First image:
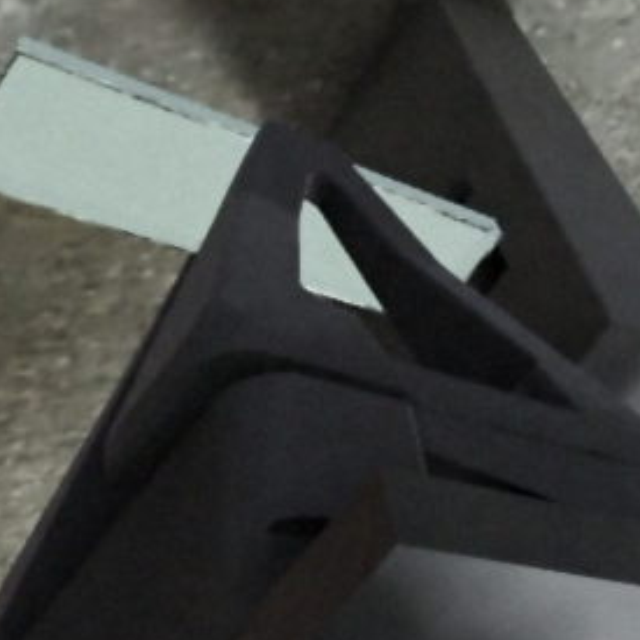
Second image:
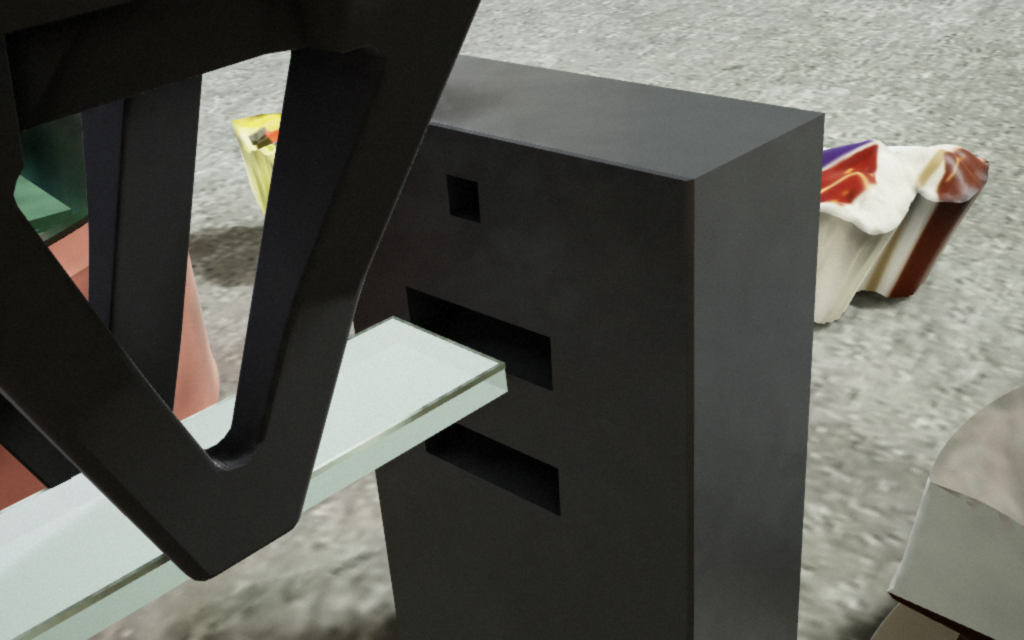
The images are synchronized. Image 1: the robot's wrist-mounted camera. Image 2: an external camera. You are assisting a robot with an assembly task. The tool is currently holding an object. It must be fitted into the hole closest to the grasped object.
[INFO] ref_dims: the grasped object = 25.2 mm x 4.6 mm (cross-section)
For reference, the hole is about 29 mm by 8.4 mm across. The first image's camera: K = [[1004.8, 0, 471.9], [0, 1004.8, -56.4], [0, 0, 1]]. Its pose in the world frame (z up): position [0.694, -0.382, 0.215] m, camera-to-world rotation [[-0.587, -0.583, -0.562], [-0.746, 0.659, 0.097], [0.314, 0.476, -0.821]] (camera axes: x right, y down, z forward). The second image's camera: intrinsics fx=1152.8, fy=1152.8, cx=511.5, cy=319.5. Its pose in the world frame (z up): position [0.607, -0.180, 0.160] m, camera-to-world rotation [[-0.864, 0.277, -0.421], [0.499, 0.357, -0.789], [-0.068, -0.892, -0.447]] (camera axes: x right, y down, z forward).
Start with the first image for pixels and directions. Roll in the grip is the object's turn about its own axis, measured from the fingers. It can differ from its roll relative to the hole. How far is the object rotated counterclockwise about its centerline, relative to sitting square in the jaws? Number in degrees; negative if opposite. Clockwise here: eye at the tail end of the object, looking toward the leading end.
2
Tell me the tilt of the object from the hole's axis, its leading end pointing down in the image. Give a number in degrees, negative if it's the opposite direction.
4
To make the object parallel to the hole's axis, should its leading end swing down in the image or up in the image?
Up
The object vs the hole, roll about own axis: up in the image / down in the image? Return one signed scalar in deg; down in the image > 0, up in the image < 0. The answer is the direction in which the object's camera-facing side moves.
-1
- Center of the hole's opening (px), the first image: (460, 303)
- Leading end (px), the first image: (462, 273)
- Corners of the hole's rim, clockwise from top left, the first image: (493, 235), (508, 267), (428, 371), (416, 338)
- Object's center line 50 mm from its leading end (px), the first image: (243, 197)
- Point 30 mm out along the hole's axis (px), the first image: (332, 274)
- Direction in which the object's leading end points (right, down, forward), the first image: [0.76, 0.43, 0.49]
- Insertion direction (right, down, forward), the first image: [0.78, 0.36, 0.51]
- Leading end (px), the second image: (448, 351)
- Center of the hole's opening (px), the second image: (476, 336)
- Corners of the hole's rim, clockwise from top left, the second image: (405, 286), (550, 337), (553, 391), (411, 335)
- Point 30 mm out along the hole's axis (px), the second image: (312, 425)
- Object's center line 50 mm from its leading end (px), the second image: (142, 516)
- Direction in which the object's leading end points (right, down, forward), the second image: [0.72, -0.39, 0.58]
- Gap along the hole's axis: 1.6 mm
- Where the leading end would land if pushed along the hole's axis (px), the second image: (456, 347)
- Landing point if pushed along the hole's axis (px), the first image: (468, 274)
